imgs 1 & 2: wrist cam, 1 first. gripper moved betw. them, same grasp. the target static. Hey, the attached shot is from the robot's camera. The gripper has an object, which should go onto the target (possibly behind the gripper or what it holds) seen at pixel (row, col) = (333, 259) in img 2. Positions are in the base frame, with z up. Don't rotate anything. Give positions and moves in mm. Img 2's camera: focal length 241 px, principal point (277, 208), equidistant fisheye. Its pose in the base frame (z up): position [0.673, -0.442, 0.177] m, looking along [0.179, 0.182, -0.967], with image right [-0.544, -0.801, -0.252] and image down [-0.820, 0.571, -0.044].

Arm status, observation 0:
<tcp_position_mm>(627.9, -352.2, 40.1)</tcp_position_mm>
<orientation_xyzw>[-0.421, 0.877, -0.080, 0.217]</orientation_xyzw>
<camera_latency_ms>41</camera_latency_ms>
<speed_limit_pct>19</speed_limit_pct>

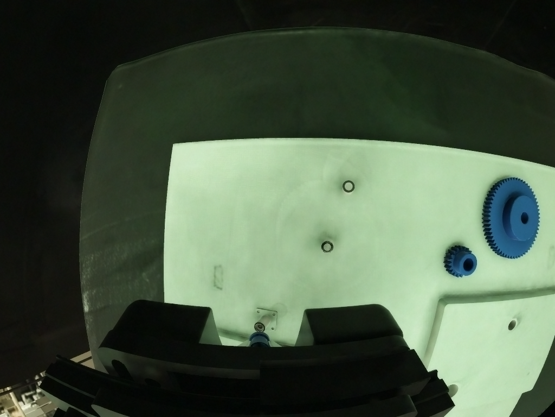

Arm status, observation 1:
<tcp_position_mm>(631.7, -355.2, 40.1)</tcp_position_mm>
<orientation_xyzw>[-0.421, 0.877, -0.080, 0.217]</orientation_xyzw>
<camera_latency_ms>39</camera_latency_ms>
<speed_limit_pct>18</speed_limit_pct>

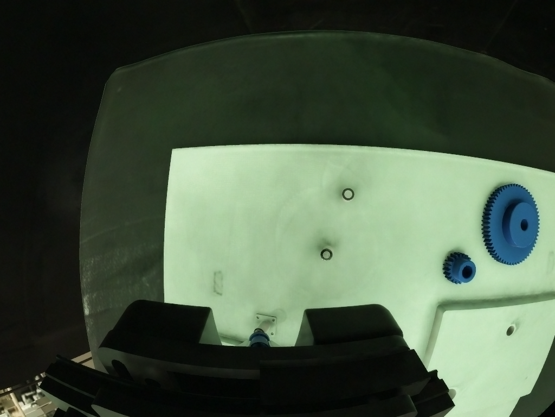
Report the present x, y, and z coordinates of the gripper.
(631.7, -355.2, 40.1)

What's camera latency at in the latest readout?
39 ms

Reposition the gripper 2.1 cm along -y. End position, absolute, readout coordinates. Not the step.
(631.7, -376.2, 40.1)

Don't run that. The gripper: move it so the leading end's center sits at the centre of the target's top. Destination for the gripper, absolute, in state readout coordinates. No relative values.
(633.7, -352.2, 30.4)
